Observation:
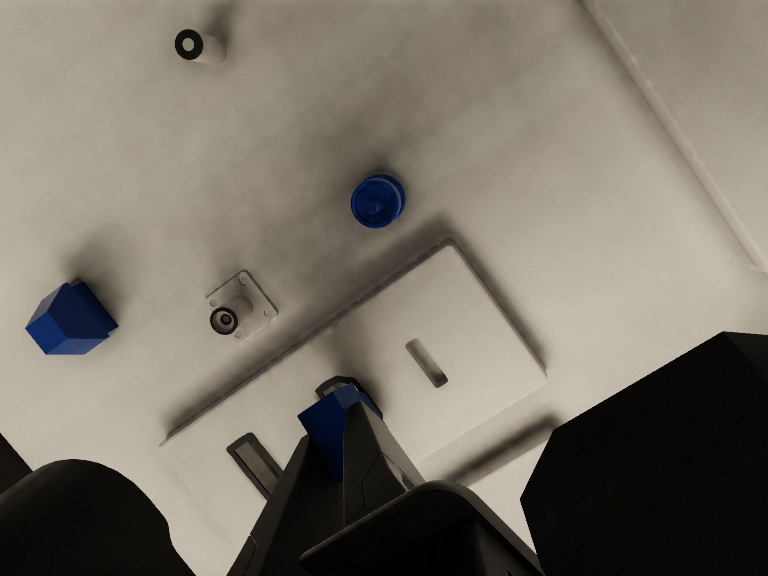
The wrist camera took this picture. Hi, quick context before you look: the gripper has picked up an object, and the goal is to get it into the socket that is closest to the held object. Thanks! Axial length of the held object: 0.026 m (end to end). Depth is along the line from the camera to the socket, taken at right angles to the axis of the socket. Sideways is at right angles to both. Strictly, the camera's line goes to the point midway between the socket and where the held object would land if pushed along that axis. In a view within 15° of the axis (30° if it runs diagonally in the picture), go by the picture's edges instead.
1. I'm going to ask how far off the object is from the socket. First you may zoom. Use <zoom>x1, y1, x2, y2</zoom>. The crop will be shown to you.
<zoom>270, 340, 450, 520</zoom>
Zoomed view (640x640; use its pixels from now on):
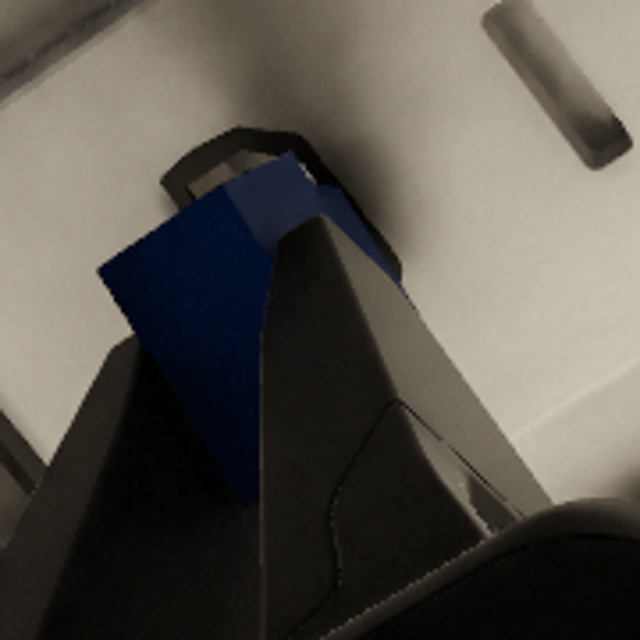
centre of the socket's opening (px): (293, 241)
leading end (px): (342, 276)
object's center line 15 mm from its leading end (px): (281, 315)
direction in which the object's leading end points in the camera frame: [0.29, -0.02, 0.96]
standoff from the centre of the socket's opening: 4.9 mm
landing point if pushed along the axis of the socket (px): (350, 252)
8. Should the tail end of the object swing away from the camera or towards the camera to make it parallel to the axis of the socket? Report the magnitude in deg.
8 degrees away
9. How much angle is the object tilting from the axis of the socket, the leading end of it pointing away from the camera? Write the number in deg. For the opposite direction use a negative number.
8
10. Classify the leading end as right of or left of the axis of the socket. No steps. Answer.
right
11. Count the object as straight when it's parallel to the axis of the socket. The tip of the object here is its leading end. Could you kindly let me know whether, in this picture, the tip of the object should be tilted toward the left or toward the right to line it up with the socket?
The tip should be tilted toward the left.
